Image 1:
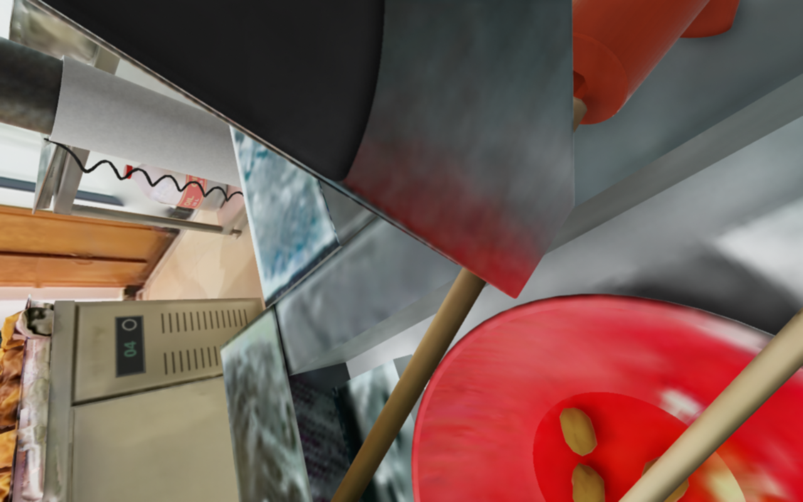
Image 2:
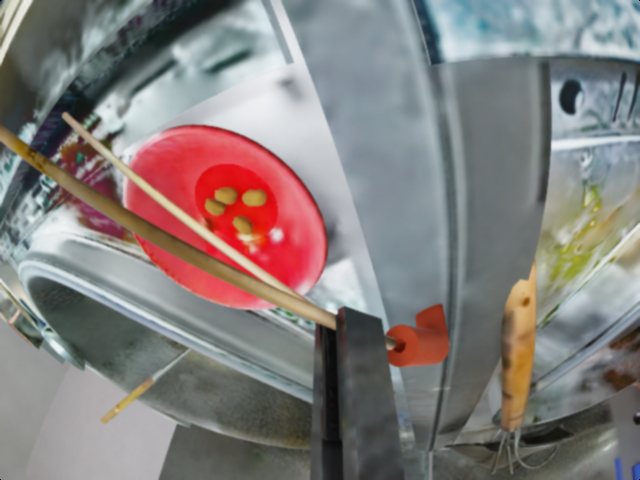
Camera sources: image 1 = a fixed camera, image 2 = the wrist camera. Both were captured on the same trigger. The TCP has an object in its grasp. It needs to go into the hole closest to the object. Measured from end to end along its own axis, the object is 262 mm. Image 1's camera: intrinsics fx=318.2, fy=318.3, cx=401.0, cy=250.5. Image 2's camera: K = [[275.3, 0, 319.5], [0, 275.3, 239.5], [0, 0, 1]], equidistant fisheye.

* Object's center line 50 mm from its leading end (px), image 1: x=455, y=306
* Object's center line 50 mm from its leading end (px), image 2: x=312, y=312
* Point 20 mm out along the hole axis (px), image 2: x=376, y=344

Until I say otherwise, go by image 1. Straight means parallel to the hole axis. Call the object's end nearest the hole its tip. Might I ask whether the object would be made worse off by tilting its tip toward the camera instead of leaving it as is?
Yes
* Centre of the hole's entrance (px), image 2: x=399, y=345
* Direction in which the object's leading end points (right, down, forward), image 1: [0.47, -0.87, -0.12]
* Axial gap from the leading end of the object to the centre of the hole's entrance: 2 mm
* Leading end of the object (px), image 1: x=573, y=101
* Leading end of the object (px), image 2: x=392, y=344
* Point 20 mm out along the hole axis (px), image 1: x=510, y=157
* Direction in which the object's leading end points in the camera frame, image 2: [0.79, 0.46, 0.40]
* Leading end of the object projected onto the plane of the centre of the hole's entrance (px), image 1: x=581, y=93

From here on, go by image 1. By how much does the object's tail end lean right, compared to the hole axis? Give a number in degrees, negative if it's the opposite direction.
11
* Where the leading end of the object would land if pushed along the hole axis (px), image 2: x=394, y=344

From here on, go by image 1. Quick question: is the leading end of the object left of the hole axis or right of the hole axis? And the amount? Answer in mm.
Right, 3 mm

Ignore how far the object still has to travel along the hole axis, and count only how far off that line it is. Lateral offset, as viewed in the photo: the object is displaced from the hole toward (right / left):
Right
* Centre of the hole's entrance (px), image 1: x=570, y=84

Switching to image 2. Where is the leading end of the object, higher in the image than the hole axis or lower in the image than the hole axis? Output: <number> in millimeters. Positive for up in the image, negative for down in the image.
0

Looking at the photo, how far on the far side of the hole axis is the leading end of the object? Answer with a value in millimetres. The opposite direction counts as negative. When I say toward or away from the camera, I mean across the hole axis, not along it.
3

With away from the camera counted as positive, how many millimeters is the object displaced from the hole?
3 mm
